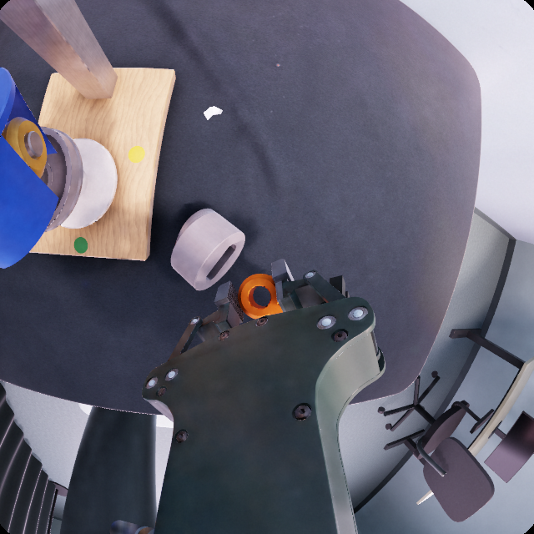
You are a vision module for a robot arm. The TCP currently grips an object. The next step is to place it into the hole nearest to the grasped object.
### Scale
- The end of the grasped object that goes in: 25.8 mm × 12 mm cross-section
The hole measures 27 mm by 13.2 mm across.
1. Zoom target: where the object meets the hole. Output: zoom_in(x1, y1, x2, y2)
zoom_in(180, 200, 300, 320)
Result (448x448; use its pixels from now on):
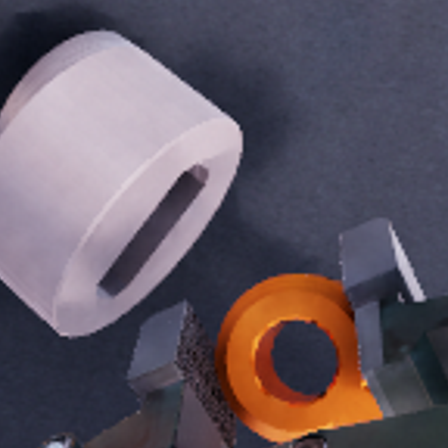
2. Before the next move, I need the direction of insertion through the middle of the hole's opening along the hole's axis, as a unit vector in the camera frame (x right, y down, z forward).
[-0.77, -0.61, 0.17]
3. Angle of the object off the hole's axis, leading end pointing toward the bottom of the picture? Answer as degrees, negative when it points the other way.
1
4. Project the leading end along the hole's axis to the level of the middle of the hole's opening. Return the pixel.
(149, 232)
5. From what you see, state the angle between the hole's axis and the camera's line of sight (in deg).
71
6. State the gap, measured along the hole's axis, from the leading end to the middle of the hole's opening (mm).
19
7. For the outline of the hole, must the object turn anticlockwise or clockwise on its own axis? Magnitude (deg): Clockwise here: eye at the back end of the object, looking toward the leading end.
3° clockwise
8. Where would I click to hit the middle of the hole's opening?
(153, 232)
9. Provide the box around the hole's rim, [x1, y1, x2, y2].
[95, 164, 210, 298]
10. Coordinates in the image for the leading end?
(238, 306)
